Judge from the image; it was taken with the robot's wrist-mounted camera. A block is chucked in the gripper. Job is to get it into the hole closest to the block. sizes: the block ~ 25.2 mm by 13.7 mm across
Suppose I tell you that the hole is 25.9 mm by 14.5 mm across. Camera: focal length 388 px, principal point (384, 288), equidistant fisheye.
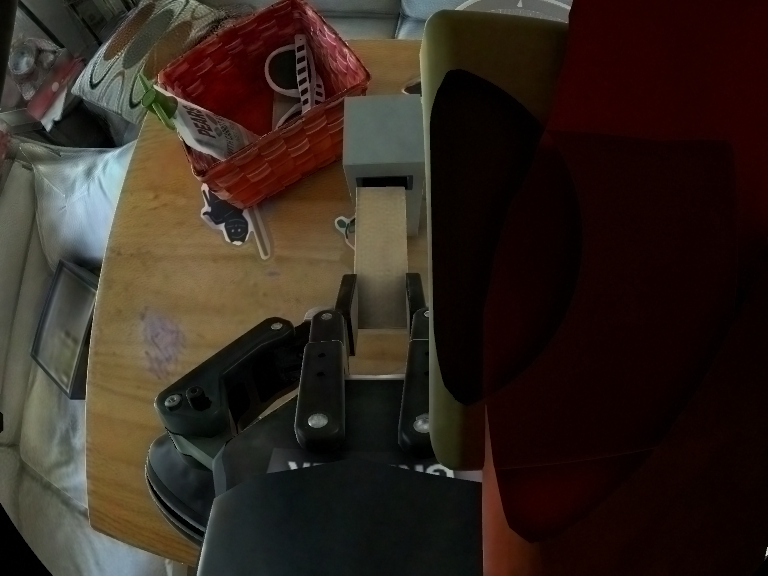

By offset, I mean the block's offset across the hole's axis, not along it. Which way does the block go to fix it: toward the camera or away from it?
Away from the camera, 6.2 mm.

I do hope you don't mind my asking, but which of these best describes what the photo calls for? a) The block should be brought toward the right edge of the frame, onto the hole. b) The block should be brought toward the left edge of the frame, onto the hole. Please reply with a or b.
a

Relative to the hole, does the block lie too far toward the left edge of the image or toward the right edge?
It lies too far toward the left edge.

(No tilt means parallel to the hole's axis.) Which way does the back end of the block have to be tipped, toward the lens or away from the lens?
Away from the lens

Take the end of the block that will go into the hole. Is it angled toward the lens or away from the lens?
Away from the lens
